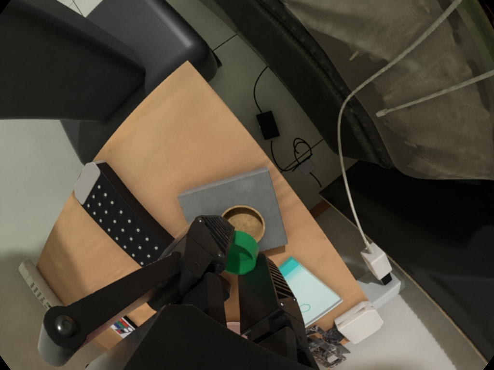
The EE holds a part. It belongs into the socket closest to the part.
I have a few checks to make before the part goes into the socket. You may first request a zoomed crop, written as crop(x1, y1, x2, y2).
crop(180, 200, 290, 310)
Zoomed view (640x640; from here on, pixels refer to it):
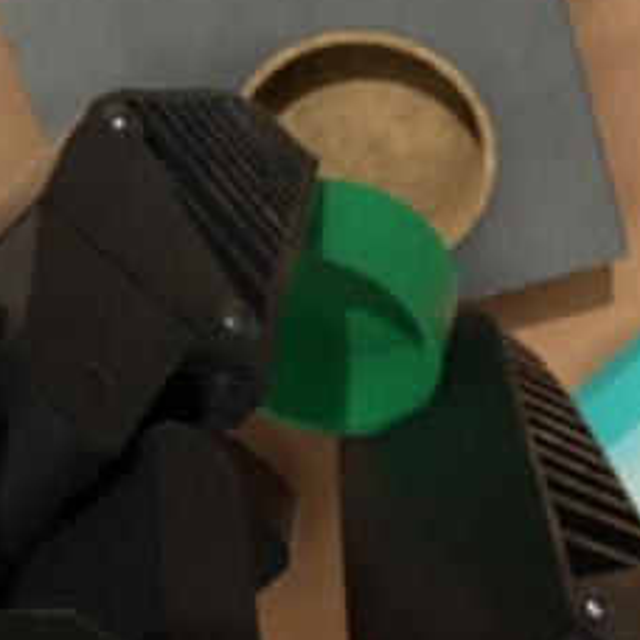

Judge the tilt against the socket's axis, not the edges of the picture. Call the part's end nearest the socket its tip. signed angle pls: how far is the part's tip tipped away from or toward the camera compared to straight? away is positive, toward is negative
-11°

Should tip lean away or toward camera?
away

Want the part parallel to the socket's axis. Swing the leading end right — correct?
No

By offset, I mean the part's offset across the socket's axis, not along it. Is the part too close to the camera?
No.

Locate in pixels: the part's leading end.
(341, 269)

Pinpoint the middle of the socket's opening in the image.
(358, 160)

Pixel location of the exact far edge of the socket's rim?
(345, 269)

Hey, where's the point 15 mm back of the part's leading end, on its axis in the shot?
(312, 346)

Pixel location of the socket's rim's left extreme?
(234, 143)

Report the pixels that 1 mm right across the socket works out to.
7.8

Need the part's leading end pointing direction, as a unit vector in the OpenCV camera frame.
[0.19, -0.36, 0.91]

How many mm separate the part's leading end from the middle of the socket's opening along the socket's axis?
7.5 mm

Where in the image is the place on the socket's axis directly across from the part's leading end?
(355, 184)

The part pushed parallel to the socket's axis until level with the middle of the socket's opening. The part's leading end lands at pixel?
(345, 242)
